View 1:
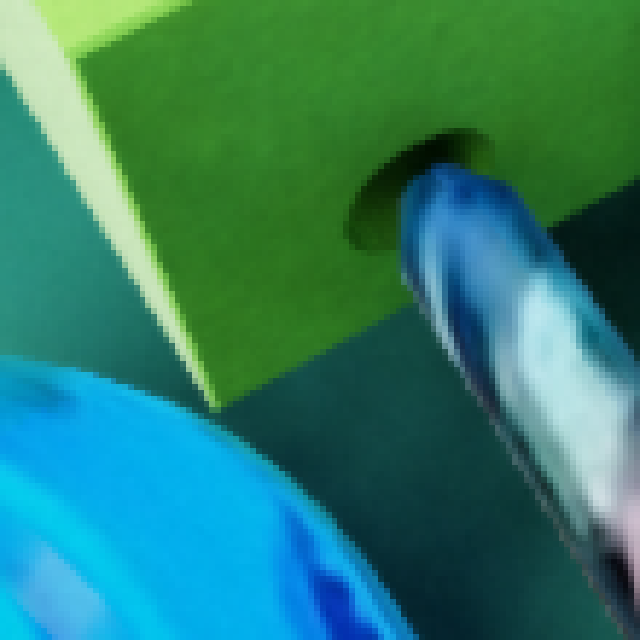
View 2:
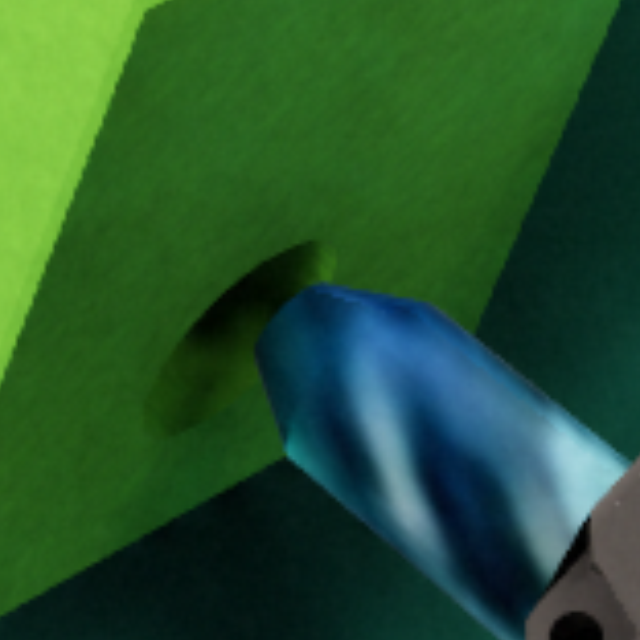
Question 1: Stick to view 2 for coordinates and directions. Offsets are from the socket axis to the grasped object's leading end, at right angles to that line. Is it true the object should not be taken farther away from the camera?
No
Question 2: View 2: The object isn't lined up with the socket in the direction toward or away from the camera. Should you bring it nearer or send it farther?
Farther
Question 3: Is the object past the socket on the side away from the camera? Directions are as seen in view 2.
No
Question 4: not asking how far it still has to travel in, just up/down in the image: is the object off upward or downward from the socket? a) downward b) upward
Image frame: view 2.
b
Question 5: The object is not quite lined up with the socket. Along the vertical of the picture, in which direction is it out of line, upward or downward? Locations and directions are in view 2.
Upward
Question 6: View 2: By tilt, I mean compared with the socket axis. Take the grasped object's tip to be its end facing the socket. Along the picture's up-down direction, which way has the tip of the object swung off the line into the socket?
Downward
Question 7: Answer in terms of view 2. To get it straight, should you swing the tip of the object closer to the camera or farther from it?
closer
